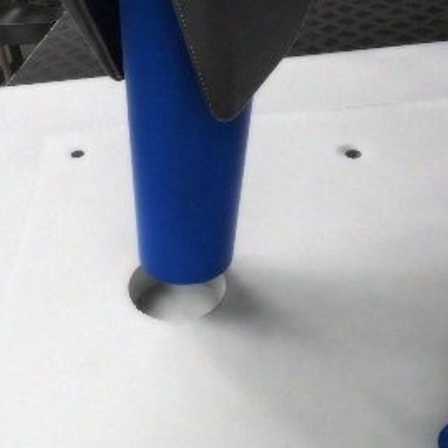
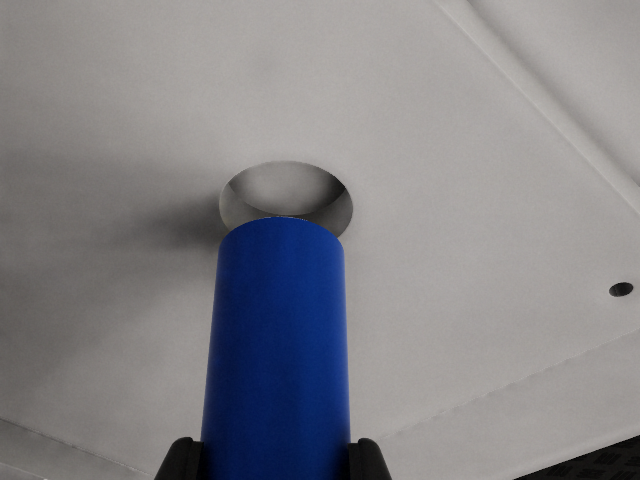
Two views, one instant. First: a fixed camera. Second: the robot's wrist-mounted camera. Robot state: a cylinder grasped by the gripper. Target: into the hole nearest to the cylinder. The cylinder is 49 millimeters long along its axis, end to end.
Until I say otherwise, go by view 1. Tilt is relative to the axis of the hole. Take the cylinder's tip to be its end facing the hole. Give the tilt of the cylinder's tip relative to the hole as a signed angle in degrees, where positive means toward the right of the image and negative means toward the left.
-1.5°
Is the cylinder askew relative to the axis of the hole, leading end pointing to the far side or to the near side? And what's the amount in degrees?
2.6° to the near side
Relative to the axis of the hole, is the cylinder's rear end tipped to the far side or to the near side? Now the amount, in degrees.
2.6° to the far side
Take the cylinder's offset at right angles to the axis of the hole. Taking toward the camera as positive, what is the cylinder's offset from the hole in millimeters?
-1 mm
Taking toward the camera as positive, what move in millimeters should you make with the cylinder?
1 mm
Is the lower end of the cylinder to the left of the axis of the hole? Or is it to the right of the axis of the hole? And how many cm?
0.2 cm right
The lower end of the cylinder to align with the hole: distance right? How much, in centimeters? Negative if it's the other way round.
-0.2
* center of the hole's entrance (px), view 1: [176, 284]
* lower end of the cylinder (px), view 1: [185, 254]
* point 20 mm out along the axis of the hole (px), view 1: [173, 185]
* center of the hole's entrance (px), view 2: [286, 210]
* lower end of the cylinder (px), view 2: [281, 254]
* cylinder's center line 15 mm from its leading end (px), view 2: [278, 359]
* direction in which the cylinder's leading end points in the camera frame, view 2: [-0.01, -0.78, 0.62]
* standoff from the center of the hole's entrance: 0.6 cm
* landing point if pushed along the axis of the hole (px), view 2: [283, 220]
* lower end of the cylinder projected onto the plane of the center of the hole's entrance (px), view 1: [185, 279]
